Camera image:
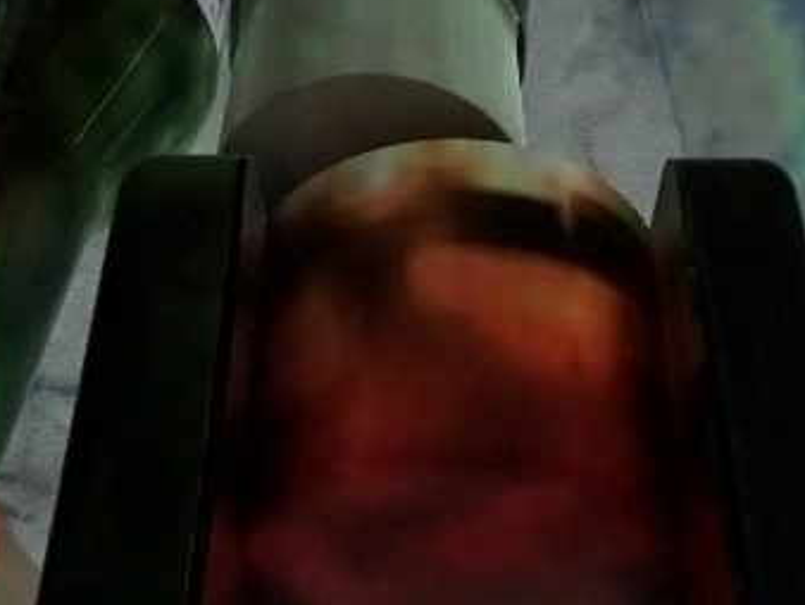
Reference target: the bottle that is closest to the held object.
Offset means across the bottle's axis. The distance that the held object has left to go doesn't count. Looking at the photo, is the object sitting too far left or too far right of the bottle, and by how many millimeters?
Too far right, 5.4 mm

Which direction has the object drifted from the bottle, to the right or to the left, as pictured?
It has drifted to the right.

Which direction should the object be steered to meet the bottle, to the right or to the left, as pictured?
It should be steered to the left.

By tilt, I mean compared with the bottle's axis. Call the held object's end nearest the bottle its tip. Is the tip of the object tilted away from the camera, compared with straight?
No

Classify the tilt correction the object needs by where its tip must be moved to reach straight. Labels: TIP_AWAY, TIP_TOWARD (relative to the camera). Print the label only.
TIP_AWAY
